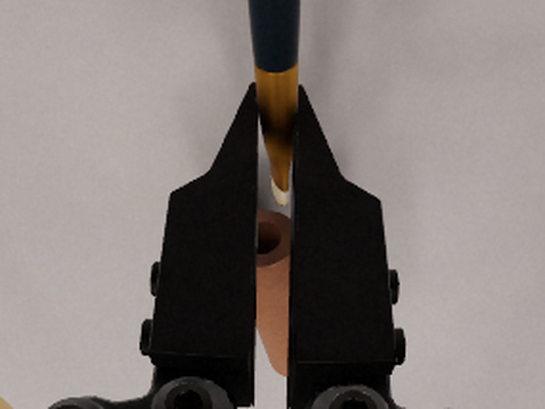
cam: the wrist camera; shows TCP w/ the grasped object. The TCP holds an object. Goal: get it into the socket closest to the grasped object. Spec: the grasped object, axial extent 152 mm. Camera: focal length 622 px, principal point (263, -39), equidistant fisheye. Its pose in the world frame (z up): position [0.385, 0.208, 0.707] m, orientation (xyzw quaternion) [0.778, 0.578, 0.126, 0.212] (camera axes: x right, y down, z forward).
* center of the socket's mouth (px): (261, 237)
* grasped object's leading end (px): (280, 201)
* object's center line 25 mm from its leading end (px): (278, 130)
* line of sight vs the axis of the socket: 38 deg
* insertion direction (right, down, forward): [0.16, 0.87, 0.46]
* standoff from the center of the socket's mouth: 2 mm
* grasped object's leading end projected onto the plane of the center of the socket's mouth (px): (282, 208)
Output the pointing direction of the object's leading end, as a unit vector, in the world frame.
[0.95, -0.27, -0.13]
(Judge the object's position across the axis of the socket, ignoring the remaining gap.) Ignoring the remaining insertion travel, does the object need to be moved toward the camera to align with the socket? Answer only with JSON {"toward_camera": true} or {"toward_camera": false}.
{"toward_camera": true}
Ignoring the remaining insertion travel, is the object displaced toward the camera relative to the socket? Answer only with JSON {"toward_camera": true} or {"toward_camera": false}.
{"toward_camera": false}
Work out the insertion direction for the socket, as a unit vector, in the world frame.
[0.99, -0.14, 0.00]
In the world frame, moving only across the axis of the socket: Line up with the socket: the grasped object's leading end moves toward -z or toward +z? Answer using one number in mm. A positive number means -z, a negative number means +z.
-8
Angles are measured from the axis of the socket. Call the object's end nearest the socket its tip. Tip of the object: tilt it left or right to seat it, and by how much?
Right by 6°
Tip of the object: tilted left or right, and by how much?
Left by 6°
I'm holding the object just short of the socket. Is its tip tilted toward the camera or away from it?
Away from the camera.
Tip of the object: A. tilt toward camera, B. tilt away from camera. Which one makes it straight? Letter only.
A
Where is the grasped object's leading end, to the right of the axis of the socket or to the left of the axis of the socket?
right
